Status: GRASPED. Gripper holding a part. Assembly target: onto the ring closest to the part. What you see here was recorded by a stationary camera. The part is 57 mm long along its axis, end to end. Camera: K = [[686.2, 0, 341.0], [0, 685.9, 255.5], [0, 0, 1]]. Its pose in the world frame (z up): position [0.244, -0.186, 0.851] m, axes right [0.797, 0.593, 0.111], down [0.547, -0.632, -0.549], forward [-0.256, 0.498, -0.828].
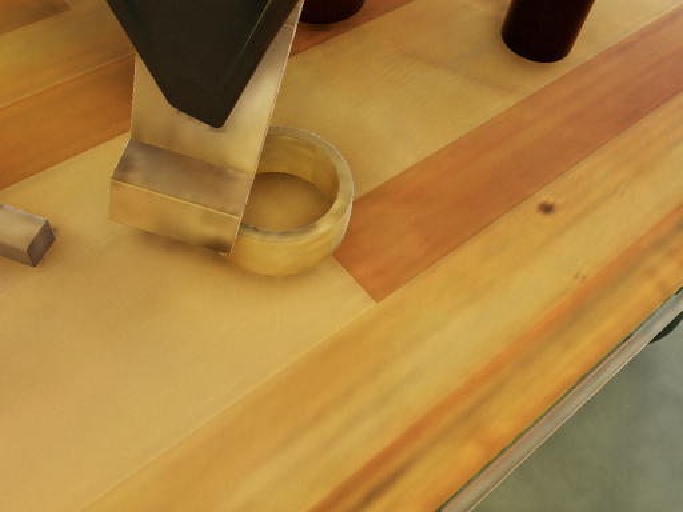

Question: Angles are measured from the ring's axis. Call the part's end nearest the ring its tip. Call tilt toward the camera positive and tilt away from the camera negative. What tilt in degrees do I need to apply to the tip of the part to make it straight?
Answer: -3°
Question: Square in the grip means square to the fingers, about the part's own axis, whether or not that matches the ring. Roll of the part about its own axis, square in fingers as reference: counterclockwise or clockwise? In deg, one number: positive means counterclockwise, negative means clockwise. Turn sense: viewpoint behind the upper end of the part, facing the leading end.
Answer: 0
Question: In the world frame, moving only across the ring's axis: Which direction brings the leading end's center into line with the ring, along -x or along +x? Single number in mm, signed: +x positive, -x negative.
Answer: 12.0
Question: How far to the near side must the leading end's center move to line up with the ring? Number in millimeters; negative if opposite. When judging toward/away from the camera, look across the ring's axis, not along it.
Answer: -7.7
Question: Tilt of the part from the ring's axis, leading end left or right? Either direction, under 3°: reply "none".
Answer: left
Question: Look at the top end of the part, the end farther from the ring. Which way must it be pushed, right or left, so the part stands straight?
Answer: Left
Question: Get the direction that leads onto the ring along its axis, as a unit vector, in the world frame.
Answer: [0.00, 0.00, -1.00]
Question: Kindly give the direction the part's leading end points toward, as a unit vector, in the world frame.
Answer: [-0.10, -0.16, -0.98]
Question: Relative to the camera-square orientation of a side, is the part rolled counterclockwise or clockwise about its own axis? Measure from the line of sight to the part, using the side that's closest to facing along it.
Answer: clockwise
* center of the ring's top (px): (277, 180)
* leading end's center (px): (186, 195)
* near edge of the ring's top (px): (282, 243)
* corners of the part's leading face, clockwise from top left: (145, 140), (255, 174), (229, 256), (106, 220)
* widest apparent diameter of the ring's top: 153 px
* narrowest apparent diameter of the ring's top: 118 px
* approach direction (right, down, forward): [-0.11, 0.55, 0.83]
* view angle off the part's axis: 41°
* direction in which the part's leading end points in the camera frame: [-0.29, 0.58, 0.76]
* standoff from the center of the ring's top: 3.8 mm
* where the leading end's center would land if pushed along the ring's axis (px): (187, 205)
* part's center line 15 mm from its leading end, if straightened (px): (181, 155)
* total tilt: 11°
